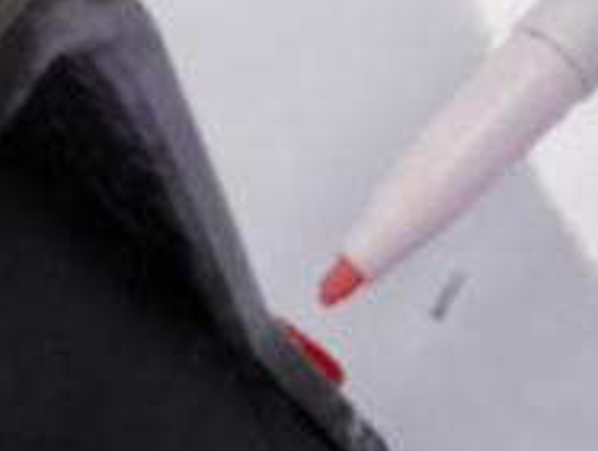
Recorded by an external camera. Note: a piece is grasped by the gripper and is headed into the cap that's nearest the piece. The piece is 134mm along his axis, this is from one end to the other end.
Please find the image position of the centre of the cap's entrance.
(295, 340)

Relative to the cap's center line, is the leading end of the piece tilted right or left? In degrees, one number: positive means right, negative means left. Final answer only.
-10

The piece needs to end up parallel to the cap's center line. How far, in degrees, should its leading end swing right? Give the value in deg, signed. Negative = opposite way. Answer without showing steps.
10

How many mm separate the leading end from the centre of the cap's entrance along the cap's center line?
5.3 mm

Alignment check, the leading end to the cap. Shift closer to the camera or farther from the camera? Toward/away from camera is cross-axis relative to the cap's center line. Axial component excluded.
closer

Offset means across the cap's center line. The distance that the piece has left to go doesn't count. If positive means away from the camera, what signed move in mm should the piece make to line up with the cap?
-8.0 mm

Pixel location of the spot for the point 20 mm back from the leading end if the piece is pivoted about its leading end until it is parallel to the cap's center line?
(436, 128)

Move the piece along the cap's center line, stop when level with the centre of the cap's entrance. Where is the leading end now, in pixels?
(287, 352)

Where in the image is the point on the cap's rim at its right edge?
(338, 372)

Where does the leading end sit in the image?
(320, 302)

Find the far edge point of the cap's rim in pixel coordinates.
(290, 346)
